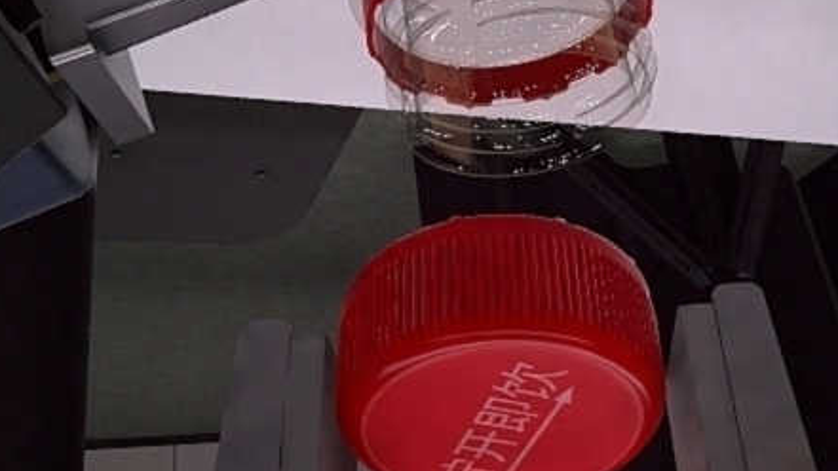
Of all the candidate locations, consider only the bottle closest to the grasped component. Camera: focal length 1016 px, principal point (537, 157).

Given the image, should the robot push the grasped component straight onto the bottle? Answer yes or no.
No. Tilt the grasped component's tail end 4° to the right and 19° further from the camera, pivoting on its leading end. Shift the grasped component 6 mm to the right and 7 mm nearer to the camera. Then slide it straight on.
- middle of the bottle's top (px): (528, 117)
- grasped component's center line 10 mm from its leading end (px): (502, 405)
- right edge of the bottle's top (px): (653, 96)
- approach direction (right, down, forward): [-0.16, -0.87, 0.47]
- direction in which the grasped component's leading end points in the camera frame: [-0.07, -0.68, 0.73]
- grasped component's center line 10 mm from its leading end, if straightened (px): (513, 418)
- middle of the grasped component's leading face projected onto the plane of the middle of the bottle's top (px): (473, 163)
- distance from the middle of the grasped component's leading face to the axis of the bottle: 10 mm
